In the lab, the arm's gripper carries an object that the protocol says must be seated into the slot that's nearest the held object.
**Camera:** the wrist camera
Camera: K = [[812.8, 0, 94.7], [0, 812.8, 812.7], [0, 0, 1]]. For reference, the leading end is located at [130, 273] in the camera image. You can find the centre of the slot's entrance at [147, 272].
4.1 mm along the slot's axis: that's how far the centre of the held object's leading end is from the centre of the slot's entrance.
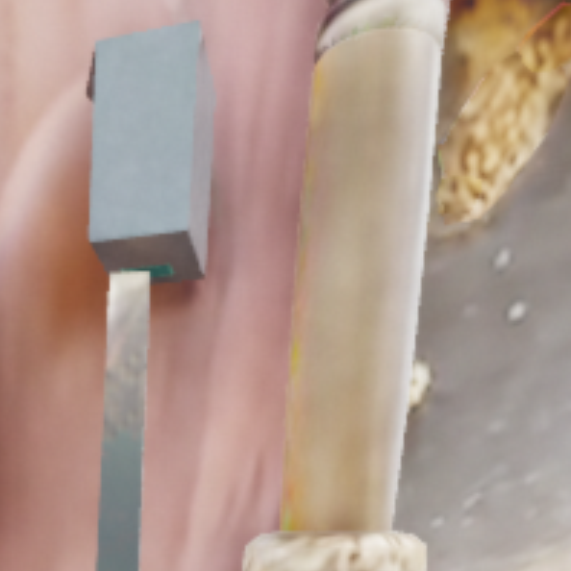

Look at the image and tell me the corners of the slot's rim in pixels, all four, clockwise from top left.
[124, 270], [167, 265], [171, 274], [128, 278]
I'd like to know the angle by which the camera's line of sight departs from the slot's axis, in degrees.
65°
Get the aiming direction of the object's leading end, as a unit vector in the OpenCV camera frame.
[0.04, -0.98, 0.18]
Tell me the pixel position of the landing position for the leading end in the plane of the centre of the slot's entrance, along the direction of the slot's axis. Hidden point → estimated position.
[131, 252]
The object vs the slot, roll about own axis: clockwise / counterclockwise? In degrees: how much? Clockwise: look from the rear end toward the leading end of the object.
Hard to tell from this view: probably between 31° clockwise and 3° counterclockwise. I'd look again from closer, or from another side.
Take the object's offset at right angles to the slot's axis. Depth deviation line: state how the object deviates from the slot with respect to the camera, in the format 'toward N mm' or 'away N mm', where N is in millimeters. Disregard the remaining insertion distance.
toward 7.9 mm
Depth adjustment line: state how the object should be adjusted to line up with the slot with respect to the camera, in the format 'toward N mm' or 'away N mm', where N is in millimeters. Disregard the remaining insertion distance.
away 7.9 mm
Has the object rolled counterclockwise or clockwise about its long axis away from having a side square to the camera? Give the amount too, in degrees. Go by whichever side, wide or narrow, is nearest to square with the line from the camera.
Can't tell exactly from this view: probably between 18° clockwise and 16° counterclockwise. A closer look or another angle would help.
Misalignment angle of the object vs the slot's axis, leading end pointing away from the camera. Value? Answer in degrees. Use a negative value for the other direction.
19
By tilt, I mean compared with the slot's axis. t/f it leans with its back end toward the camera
true
